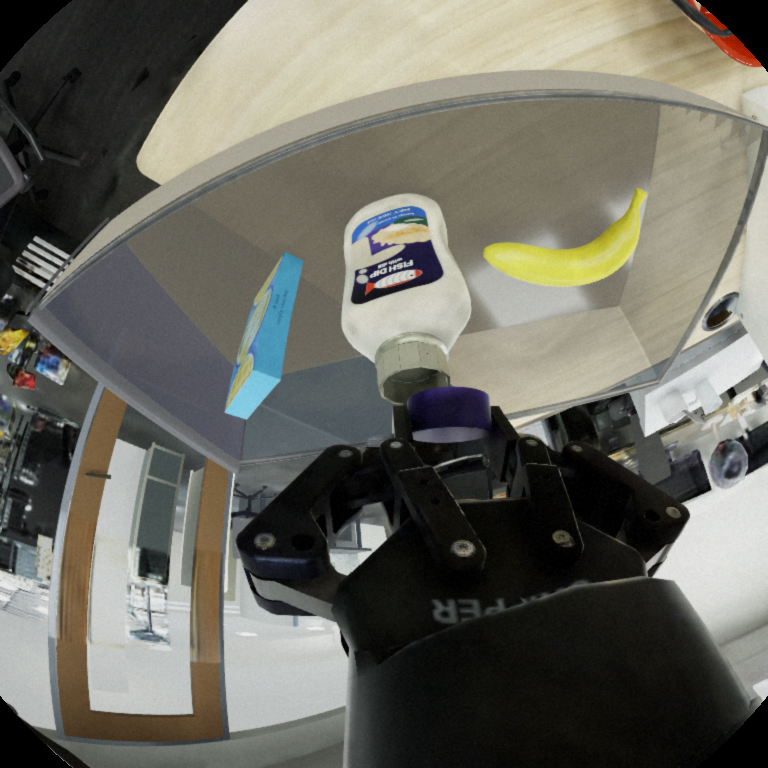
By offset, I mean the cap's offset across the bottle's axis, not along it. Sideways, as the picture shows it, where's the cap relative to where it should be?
Too far right
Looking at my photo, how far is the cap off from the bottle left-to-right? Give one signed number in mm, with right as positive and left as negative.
+15 mm
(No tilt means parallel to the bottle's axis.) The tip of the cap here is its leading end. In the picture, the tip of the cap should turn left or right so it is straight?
left
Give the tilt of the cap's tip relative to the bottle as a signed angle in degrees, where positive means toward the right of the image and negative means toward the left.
+6°
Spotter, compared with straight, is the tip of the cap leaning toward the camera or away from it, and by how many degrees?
Toward the camera, 13°
